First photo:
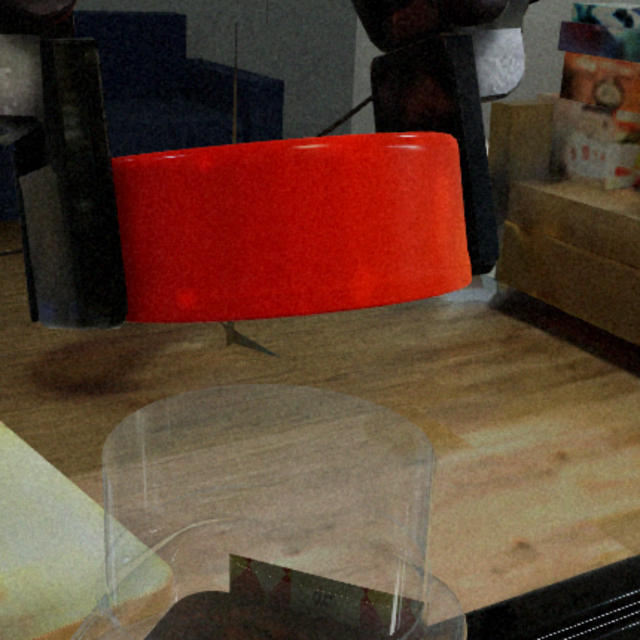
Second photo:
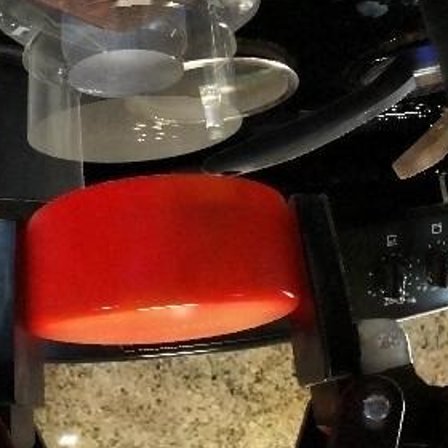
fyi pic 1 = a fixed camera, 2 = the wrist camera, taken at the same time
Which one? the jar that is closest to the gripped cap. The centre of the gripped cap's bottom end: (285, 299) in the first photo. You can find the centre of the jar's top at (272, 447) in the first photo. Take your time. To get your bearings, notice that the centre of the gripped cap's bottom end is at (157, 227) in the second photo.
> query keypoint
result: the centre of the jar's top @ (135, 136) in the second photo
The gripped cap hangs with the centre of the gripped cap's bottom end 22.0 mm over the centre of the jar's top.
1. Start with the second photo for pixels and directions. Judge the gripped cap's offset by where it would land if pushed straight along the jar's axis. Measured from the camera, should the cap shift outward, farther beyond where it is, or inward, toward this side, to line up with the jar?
Outward
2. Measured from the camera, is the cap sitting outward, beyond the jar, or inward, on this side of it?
Inward
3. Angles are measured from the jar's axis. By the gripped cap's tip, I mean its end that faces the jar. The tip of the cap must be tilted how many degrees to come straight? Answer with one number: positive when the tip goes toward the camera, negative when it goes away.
+14°
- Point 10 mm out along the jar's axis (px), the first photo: (274, 386)
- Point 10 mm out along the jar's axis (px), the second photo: (138, 178)
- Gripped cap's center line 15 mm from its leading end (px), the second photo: (162, 295)
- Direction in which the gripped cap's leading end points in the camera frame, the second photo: [-0.08, -0.87, 0.49]
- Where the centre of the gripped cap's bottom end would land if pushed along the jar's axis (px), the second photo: (149, 131)
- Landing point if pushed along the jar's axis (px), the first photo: (280, 434)
